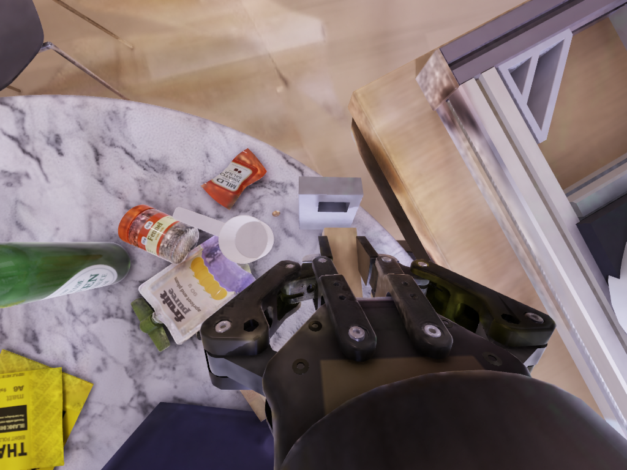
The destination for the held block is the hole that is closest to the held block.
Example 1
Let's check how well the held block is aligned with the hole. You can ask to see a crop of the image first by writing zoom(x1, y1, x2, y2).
zoom(280, 170, 410, 300)
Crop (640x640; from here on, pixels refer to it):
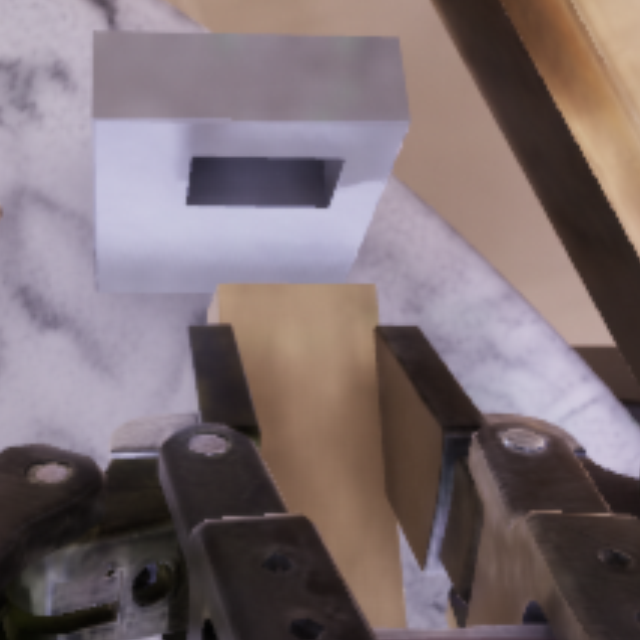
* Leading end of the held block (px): [288, 297]
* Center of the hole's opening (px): [262, 183]
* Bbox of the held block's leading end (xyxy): [206, 282, 377, 311]
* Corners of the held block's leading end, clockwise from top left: [217, 282], [377, 282], [353, 311], [206, 311]
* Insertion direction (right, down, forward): [-0.02, -0.90, 0.44]
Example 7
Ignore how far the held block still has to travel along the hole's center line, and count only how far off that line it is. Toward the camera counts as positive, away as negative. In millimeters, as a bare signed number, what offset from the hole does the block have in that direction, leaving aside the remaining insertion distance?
1.6
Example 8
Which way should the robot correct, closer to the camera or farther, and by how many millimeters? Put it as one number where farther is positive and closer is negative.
+1.6 mm
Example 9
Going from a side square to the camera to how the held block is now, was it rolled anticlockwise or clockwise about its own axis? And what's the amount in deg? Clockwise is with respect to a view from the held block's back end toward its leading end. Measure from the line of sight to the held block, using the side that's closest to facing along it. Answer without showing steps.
Clockwise, 12°
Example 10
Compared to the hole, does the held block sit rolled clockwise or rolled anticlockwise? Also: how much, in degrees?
Clockwise, 2°
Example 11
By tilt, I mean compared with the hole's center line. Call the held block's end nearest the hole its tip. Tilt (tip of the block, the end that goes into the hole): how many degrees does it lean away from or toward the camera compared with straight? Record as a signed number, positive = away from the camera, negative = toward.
-9°
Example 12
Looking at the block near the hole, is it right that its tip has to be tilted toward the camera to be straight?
No
